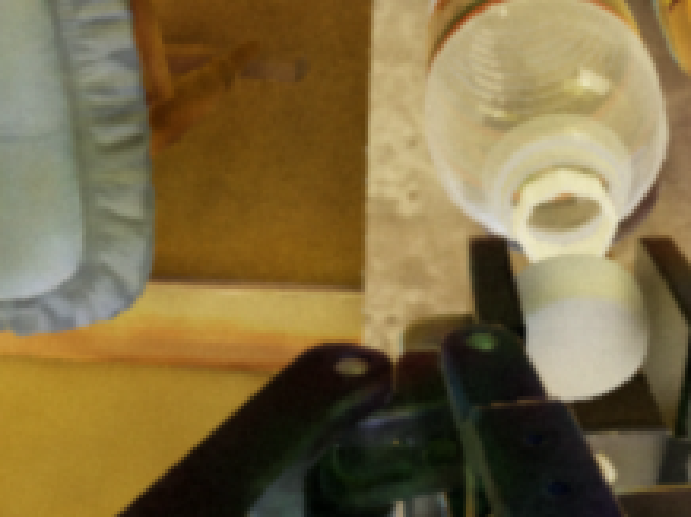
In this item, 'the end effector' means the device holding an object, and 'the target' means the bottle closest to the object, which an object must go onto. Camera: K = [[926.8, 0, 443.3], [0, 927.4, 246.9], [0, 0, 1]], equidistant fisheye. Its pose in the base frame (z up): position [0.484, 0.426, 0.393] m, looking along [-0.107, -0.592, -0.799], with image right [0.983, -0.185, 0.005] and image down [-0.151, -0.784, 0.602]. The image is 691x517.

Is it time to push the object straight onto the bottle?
No. Shift the object 3 mm right and 6 mm away from the camera. Then slide it straight on.
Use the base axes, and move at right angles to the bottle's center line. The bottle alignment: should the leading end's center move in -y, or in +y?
-y
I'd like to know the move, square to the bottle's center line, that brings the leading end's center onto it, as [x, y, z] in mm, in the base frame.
[2.7, -5.5, 0.0]
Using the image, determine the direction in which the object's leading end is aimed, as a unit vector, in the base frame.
[-0.02, -0.03, -1.00]
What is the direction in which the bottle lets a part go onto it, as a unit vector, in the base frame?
[0.00, 0.00, -1.00]
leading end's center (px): (569, 312)
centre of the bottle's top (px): (567, 230)
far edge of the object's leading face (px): (578, 365)
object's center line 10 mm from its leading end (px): (576, 347)
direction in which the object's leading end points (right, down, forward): [-0.02, -0.58, 0.82]
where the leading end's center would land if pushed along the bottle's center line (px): (552, 212)
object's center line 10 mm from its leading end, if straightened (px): (575, 348)
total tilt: 2.0 deg
